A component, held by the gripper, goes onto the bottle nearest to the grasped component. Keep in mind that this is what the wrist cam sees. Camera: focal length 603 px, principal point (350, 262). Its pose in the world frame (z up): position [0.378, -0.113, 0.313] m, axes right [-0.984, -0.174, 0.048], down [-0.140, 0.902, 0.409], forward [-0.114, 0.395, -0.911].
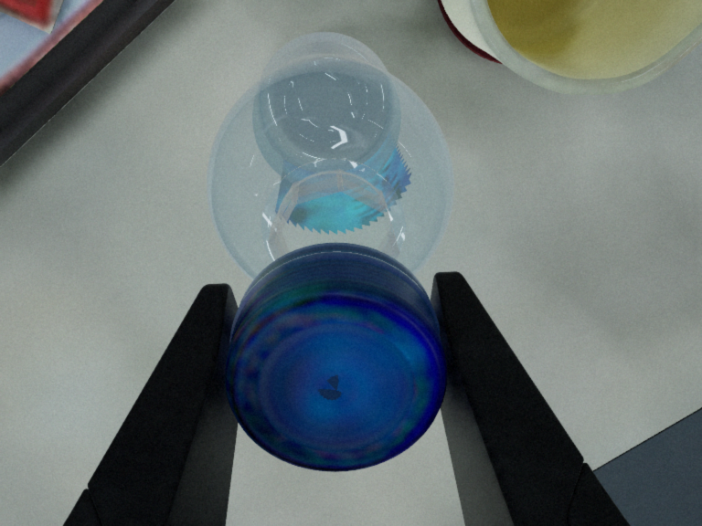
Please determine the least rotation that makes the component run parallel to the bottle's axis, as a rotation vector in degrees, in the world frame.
[0, -1, 0]

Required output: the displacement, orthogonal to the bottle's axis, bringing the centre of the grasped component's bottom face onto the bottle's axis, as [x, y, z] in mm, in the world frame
[-0.2, -1.9, 0.0]

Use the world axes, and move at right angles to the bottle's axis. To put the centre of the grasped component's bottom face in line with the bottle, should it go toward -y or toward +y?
-y

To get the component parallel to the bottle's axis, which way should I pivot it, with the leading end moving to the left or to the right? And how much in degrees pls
left, 1°

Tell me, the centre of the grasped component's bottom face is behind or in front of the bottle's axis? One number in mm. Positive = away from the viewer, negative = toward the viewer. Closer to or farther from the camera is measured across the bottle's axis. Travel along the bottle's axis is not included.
2

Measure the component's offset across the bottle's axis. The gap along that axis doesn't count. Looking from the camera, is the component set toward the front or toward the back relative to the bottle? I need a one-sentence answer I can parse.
It is set toward the back.
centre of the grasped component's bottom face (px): (335, 332)
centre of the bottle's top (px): (334, 247)
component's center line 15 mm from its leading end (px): (336, 387)
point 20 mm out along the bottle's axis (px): (337, 291)
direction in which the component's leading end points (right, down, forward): [-0.03, -0.41, 0.91]
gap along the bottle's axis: 31 mm
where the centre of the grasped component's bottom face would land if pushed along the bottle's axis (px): (332, 256)
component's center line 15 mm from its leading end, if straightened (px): (338, 387)
